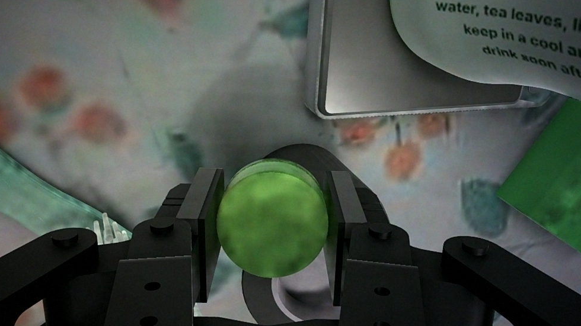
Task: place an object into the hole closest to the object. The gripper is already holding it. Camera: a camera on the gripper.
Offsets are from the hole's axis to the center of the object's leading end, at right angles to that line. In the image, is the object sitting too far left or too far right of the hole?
Left
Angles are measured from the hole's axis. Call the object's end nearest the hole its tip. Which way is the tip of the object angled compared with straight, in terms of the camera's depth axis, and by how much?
Away from the camera, 10°
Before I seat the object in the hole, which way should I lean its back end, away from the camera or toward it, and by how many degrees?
Away from the camera, by 10 degrees.
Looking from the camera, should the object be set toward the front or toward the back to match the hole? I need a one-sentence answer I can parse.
It should be set toward the back.
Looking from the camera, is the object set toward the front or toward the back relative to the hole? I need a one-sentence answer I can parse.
It is set toward the front.
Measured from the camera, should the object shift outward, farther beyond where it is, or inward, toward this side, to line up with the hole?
Outward
